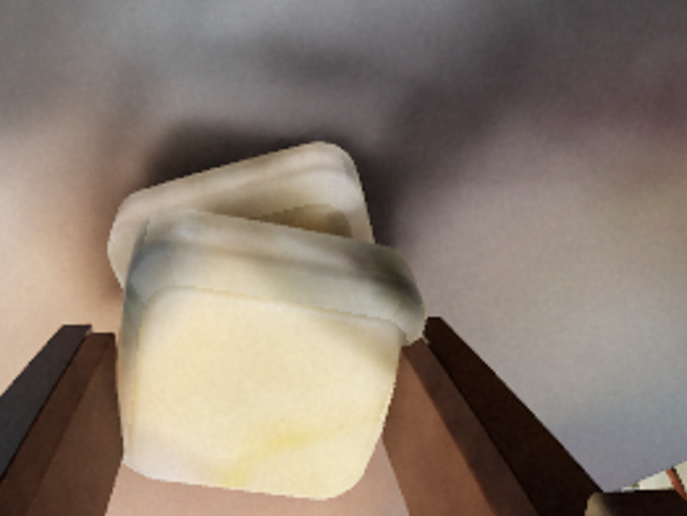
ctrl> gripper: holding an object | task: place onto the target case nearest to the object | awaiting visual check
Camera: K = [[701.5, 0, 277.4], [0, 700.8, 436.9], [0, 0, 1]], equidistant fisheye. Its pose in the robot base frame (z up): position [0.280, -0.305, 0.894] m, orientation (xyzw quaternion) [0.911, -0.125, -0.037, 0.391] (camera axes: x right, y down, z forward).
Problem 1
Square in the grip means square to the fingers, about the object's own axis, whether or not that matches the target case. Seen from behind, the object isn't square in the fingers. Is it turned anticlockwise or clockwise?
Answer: clockwise

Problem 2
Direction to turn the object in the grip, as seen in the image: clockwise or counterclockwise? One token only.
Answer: counterclockwise

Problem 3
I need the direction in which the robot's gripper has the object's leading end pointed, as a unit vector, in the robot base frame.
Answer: [-0.02, -0.04, -1.00]

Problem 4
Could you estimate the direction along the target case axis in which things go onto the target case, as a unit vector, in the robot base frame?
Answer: [0.00, 0.00, -1.00]

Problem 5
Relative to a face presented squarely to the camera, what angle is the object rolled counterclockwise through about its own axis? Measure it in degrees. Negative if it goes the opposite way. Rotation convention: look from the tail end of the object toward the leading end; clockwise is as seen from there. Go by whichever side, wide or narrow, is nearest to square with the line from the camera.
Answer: -13

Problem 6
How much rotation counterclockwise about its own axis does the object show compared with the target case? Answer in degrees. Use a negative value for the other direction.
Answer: -27

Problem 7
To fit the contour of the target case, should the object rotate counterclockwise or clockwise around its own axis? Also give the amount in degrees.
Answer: Counterclockwise, 27°

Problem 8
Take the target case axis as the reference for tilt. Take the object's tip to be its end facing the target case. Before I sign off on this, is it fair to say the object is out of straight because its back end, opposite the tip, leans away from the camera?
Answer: No

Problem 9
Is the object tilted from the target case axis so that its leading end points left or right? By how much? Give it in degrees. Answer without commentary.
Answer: Left, 1°

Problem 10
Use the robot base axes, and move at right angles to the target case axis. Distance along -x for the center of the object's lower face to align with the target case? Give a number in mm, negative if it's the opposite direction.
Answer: 0

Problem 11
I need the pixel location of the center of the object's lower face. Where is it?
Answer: [256, 338]

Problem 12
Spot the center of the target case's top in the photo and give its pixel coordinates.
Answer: [258, 318]

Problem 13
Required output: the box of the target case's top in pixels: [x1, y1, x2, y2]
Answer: [107, 191, 388, 420]

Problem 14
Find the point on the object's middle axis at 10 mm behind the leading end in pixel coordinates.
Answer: [258, 388]

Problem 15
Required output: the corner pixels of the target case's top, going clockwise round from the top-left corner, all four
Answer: [107, 254], [346, 191], [388, 377], [189, 420]

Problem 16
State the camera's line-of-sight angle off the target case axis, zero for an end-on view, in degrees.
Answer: 37°

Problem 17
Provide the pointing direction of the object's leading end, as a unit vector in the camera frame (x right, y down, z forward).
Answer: [-0.04, -0.69, 0.72]

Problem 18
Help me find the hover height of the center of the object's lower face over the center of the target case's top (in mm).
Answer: 3 mm

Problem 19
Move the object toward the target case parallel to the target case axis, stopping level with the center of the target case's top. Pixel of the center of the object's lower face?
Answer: [256, 322]
